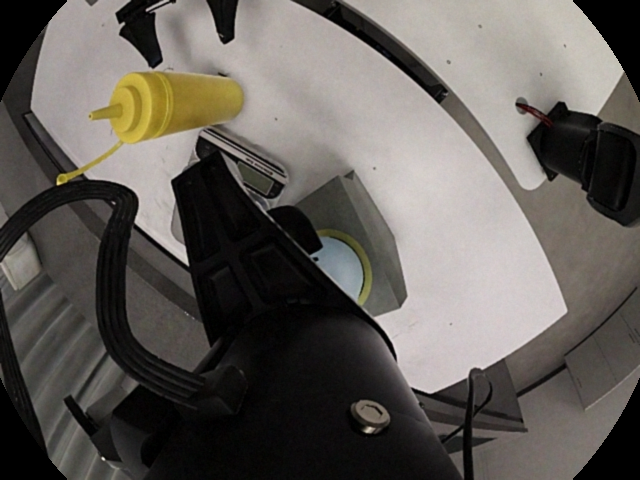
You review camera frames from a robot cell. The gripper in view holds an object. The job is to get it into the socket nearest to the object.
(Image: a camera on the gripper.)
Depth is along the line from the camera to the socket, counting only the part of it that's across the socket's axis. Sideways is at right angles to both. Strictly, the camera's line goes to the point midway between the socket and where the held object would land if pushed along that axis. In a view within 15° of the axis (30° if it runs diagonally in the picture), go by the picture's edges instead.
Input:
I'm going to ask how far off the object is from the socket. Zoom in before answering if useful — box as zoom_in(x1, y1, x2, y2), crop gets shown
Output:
zoom_in(230, 190, 400, 360)
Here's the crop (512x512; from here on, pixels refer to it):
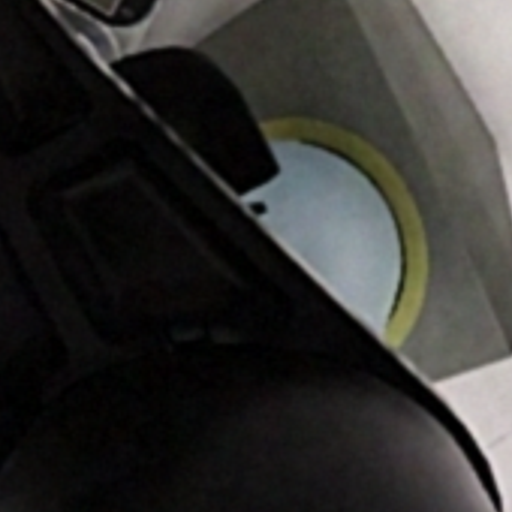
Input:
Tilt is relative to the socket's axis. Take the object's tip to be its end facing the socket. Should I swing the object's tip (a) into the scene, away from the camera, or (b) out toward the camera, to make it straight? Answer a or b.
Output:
b
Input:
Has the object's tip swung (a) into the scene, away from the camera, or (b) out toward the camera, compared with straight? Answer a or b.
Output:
a
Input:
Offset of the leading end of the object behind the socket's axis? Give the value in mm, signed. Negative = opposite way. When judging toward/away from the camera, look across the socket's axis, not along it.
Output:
-3.6
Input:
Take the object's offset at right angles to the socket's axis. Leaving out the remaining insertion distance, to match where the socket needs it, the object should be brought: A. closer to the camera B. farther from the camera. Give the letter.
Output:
B
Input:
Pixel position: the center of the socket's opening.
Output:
(296,255)
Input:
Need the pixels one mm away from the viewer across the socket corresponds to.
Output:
2.6
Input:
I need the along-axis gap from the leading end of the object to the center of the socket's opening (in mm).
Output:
17.8
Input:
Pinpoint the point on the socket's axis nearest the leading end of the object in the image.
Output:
(267,267)
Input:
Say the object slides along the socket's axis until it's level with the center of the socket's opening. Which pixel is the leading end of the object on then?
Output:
(304,250)
